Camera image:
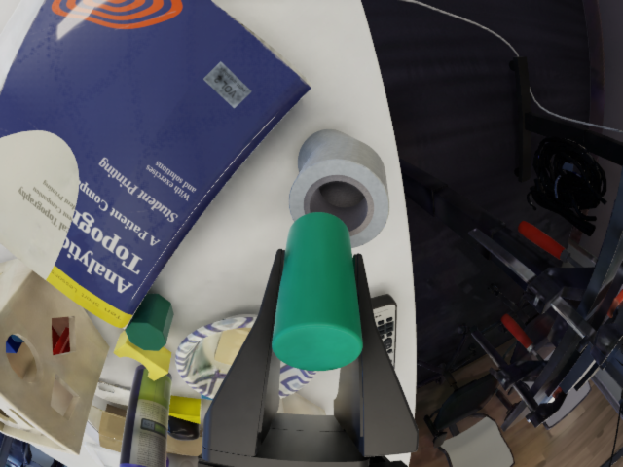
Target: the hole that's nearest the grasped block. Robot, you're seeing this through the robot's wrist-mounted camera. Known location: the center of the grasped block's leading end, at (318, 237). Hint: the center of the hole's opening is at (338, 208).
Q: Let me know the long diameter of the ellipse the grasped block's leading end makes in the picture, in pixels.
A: 62 px
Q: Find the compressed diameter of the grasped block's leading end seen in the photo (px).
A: 50 px
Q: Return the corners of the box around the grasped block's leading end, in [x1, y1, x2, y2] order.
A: [287, 211, 349, 261]
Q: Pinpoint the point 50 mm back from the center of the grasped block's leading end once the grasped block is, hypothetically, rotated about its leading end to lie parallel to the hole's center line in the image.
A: (294, 319)
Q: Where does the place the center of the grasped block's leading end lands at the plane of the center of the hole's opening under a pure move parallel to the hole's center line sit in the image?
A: (325, 214)
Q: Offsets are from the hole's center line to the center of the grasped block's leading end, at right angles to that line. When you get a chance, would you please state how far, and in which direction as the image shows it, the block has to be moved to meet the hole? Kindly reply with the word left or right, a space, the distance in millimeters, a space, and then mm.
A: right 6 mm
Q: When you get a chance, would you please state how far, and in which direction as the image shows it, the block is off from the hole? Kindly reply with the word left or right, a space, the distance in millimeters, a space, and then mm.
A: left 6 mm
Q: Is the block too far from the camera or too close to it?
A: Too far from the camera, by 6 mm.
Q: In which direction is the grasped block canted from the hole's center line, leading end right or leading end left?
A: left
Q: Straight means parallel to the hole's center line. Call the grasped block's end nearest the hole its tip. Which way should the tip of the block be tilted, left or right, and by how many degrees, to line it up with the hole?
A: Right, 9 degrees
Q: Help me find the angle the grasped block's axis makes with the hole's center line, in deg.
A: 9 deg
